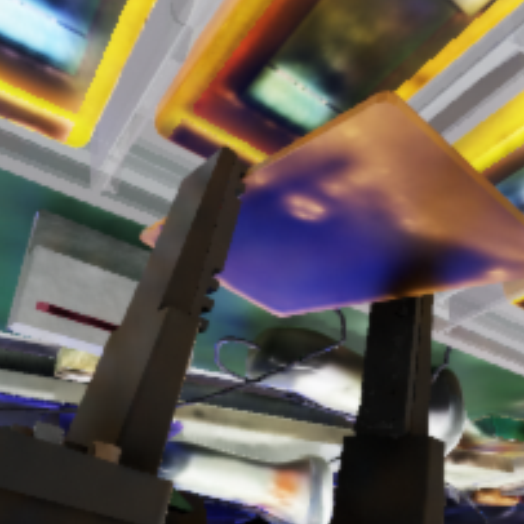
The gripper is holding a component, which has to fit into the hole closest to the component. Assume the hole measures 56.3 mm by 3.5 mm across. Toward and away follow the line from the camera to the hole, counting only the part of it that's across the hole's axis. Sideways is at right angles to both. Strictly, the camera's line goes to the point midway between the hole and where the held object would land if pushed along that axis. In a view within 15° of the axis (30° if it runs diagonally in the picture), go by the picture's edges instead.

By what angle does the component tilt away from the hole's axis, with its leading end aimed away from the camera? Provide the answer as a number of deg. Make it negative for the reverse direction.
4
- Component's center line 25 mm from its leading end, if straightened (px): (265, 254)
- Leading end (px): (214, 278)
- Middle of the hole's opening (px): (110, 327)
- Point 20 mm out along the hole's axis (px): (129, 318)
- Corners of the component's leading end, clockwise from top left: (140, 233), (279, 311), (278, 317), (137, 239)
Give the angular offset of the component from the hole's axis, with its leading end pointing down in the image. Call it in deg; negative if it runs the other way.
-4
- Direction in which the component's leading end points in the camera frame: [-0.53, 0.12, 0.84]
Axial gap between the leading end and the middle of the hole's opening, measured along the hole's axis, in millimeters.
Unclear from this far: about 69 to 93 mm. A closer look would settle it.
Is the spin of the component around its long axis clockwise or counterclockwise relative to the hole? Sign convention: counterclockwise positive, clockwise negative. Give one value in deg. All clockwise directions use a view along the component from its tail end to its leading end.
-7
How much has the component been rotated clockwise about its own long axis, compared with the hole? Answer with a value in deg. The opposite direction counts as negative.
7
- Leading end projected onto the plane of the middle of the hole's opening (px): (111, 326)
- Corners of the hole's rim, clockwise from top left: (49, 304), (167, 341), (165, 348), (47, 312)
